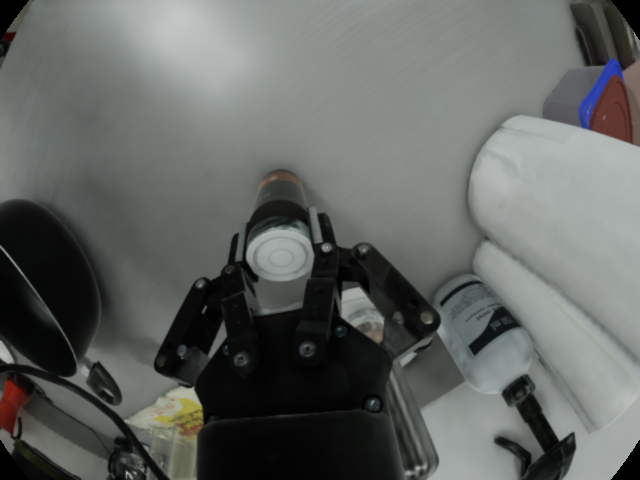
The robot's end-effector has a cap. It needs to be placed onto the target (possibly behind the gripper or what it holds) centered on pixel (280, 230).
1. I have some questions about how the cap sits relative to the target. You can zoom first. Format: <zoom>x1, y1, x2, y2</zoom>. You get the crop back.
<zoom>200, 190, 340, 330</zoom>
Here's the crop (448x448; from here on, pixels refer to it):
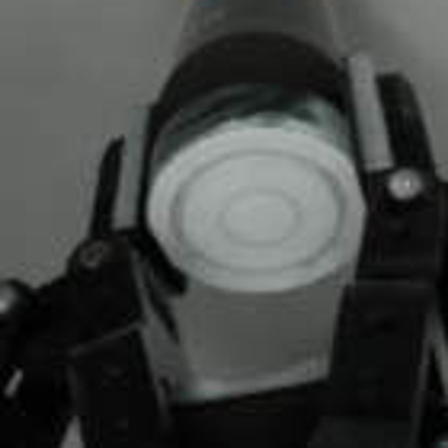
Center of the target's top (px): (257, 129)
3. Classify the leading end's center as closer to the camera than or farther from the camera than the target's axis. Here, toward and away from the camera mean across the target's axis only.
Farther
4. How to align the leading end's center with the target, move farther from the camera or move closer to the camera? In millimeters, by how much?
Closer, 5 mm
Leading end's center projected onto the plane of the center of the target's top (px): (257, 151)
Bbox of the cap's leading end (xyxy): [151, 84, 363, 244]
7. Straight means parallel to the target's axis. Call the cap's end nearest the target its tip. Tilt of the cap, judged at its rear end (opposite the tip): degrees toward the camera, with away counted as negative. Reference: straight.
-13°
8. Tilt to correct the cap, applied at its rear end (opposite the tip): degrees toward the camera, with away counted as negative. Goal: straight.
13°
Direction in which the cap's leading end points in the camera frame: [-0.15, -0.66, 0.74]
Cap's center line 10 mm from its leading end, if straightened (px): (257, 198)
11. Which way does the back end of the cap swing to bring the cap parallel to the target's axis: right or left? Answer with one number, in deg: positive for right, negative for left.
-2
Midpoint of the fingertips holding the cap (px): (260, 106)
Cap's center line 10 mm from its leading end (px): (259, 208)
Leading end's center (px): (257, 171)
